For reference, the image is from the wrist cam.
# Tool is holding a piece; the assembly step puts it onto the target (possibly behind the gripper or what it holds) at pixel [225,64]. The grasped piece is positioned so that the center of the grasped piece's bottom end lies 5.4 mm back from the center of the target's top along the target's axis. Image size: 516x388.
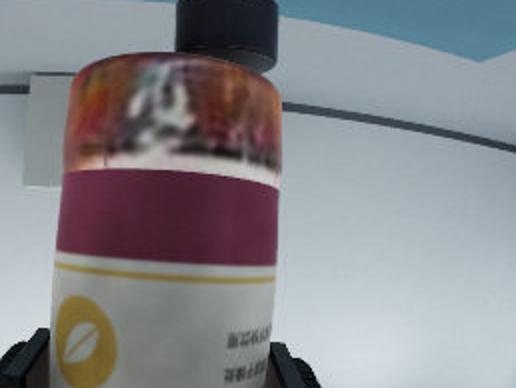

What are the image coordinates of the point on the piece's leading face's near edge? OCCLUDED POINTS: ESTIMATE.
[172, 46]
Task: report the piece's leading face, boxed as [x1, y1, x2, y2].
[77, 46, 272, 109]
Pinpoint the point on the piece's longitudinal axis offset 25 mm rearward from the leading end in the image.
[170, 164]
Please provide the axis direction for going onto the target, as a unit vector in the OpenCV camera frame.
[0.06, -0.99, -0.11]
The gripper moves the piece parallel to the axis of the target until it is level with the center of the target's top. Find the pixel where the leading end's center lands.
[177, 66]
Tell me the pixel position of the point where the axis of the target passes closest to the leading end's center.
[224, 81]
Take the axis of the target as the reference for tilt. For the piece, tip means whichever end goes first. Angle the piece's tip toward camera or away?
toward
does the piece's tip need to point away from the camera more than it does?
no
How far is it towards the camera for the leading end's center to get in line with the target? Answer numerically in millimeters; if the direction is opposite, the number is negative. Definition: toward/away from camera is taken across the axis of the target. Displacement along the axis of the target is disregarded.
5.0
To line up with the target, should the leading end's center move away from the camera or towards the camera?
Towards
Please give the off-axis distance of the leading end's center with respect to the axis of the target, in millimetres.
15.1
